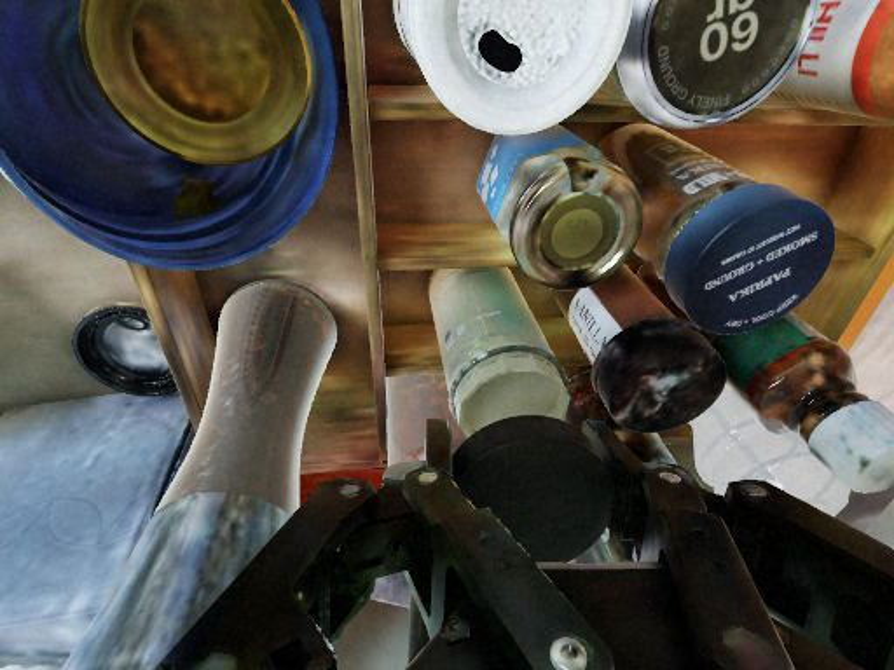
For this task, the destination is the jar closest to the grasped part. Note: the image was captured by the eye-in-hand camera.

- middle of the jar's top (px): (514, 411)
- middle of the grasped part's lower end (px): (522, 483)
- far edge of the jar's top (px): (525, 447)
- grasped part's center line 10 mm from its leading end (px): (529, 506)
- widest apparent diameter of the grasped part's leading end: 161 px
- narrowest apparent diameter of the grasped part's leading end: 127 px
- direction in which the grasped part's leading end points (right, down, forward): [-0.06, -0.37, 0.93]
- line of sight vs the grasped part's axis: 41°
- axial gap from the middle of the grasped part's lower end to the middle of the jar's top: 37.9 mm
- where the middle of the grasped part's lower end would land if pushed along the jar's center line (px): (496, 401)
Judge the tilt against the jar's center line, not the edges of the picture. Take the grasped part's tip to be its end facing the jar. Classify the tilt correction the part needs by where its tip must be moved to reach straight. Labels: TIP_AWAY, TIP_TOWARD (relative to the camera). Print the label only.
TIP_TOWARD
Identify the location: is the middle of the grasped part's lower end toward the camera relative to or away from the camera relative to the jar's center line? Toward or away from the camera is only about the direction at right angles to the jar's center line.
toward
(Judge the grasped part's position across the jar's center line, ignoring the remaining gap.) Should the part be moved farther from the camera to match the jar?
Yes
